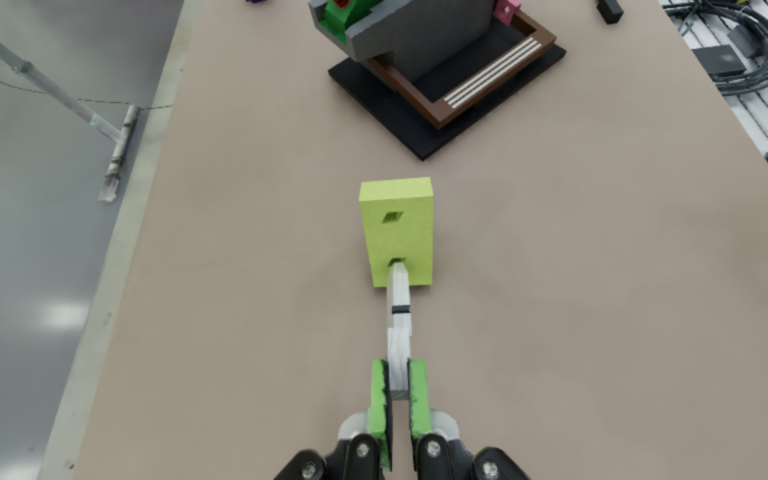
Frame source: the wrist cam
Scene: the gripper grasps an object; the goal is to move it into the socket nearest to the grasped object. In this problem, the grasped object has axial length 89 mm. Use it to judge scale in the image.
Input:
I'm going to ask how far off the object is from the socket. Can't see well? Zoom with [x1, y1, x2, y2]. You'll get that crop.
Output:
[350, 230, 460, 340]
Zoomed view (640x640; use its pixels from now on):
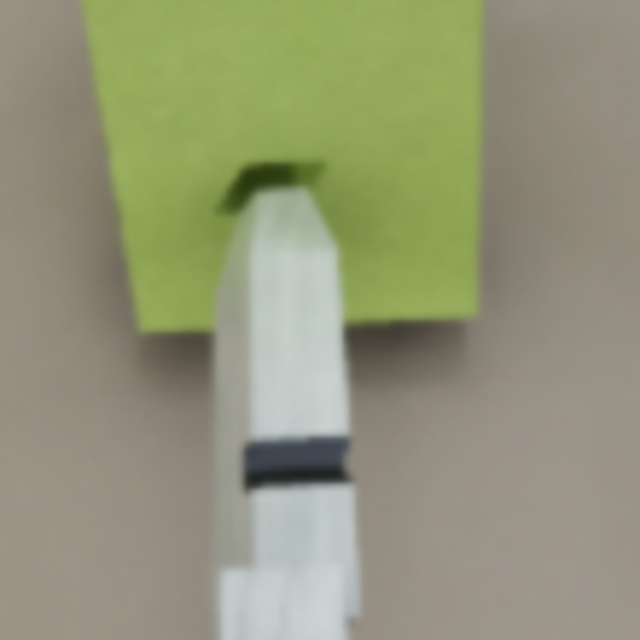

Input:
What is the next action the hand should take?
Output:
Tilt the object's tail end 3 degrees towards the camera, pivoting on its leading end. Move the object 3 mm away from the camera. Then slide it straight in.
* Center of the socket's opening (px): (270, 187)
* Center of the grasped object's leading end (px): (273, 199)
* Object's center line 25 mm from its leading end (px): (277, 362)
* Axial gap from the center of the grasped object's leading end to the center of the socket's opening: 6 mm
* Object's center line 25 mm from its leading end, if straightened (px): (276, 354)
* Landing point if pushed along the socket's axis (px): (272, 168)
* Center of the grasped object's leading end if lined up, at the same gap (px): (271, 219)
